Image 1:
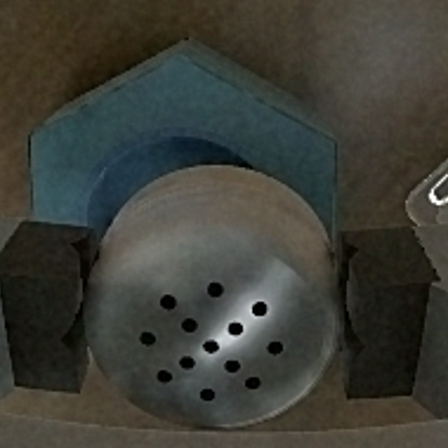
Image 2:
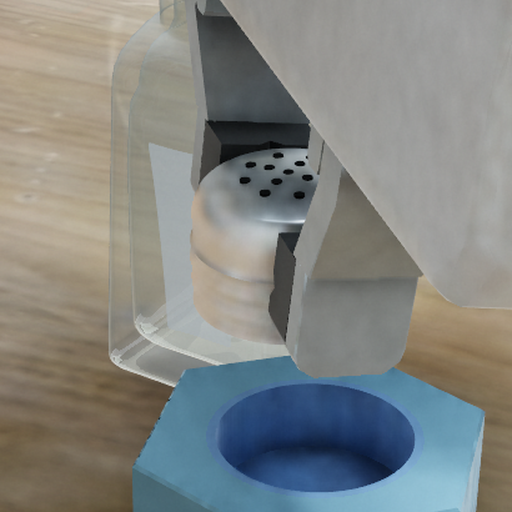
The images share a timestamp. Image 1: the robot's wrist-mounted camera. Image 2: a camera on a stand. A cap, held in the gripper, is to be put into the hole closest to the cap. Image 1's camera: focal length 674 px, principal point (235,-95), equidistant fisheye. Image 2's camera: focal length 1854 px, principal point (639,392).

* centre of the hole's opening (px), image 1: (180,226)
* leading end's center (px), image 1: (217,273)
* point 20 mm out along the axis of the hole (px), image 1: (171,274)
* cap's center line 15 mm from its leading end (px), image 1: (213,318)
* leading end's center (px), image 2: (293,292)
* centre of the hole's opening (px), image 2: (316,435)
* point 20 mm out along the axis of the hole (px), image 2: (320,335)
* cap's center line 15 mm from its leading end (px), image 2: (290,213)
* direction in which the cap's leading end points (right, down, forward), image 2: [-0.07, 0.83, 0.55]
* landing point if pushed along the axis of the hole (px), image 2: (289,416)
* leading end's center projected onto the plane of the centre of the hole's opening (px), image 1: (220,213)
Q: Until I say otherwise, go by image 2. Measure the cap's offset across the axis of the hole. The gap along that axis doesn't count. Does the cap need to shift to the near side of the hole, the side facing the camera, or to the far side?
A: near
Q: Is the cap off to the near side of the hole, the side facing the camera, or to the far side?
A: far
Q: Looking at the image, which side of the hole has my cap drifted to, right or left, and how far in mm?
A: Left, 4.6 mm
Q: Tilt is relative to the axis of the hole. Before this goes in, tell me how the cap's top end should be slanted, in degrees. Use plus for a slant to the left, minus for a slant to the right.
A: -3.4°
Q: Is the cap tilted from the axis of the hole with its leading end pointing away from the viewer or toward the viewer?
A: away
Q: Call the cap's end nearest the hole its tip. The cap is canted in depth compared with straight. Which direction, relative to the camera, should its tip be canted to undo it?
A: Toward the camera
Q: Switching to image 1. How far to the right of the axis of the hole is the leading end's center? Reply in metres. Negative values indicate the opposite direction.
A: 0.0065
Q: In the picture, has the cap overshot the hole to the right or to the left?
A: It has overshot to the right.
